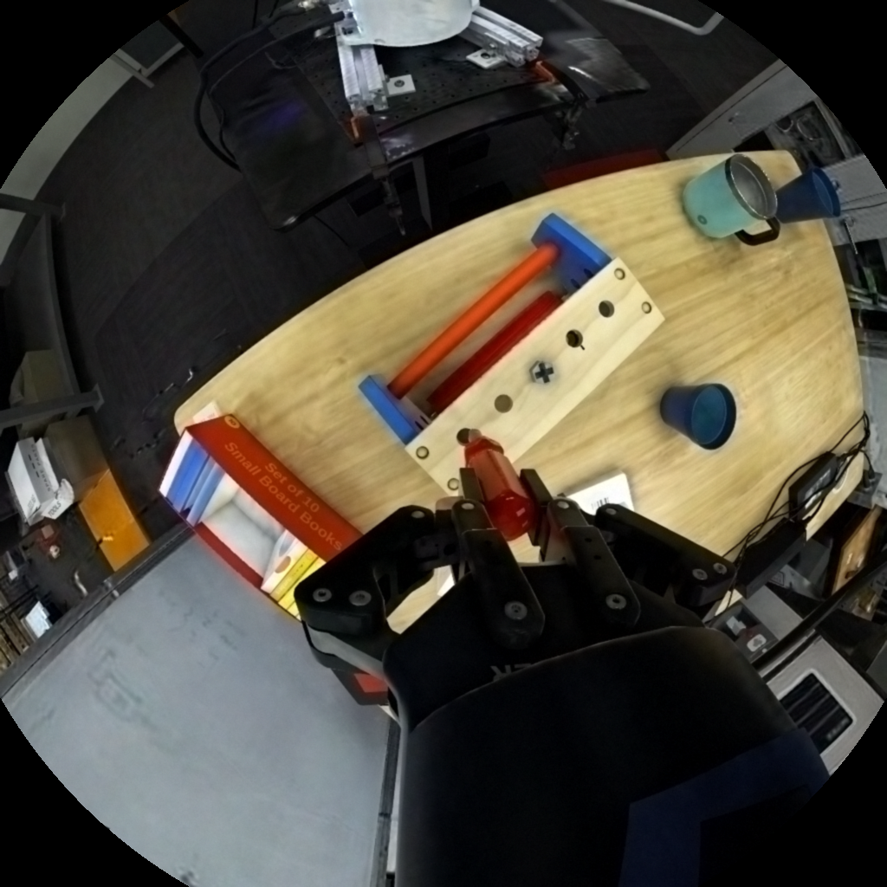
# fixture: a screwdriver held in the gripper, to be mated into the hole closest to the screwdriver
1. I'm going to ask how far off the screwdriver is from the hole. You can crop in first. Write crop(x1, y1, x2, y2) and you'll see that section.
crop(410, 380, 510, 480)
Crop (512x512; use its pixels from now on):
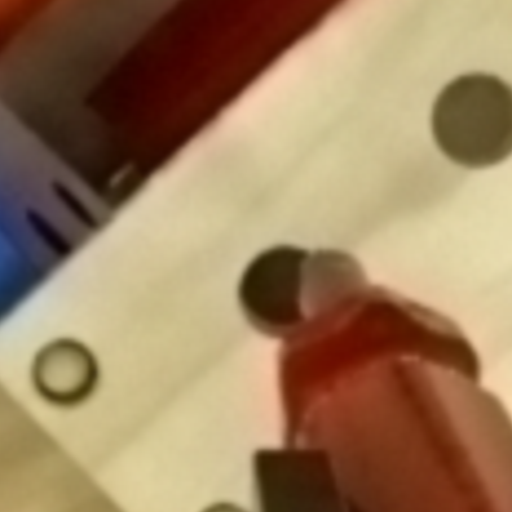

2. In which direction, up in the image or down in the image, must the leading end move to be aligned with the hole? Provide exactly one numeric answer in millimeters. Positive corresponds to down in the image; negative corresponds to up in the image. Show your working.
Leading end at x=321, y=261, hole at x=286, y=292
Gap along the axis ≈ 16.3 mm
Pushed straight in, it lands at x=315, y=240
Its miss has a component of 52.0 px up in the image
Scale that way ≈ 6.28 px/mm
Offset = 52.0 / 6.28 = 8.3 mm
So: 8.3

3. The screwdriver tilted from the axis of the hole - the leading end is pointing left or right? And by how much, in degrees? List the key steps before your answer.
Leading end at x=321, y=261
50 mm back along its center line: x=368, y=377
If it were straight, that would be at x=346, y=342
The difference has a component of 23.1 px right
At about 8.2 px/mm, that's 23.1 / 8.2 = 2.8 mm
Its rear end leans asin(2.8 / 50) = 3° that way, so its leading end points left
So: Left, 3°

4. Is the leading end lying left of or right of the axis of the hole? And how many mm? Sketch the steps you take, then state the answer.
Leading end at x=321, y=261, hole at x=286, y=292
Gap along the axis ≈ 16.3 mm
Pushed straight in, it lands at x=315, y=240
Its miss has a component of 28.4 px right
Scale that way ≈ 6.34 px/mm
Offset = 28.4 / 6.34 = 4.5 mm
So: Right, 4.5 mm

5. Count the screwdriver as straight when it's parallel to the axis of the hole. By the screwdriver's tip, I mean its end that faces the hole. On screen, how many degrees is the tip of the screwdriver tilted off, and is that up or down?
5°, up

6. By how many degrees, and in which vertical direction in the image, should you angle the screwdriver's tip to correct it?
5° down

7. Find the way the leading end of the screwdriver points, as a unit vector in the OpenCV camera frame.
[-0.04, -0.31, 0.95]

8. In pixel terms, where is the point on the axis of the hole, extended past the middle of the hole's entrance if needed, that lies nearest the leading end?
x=290, y=316
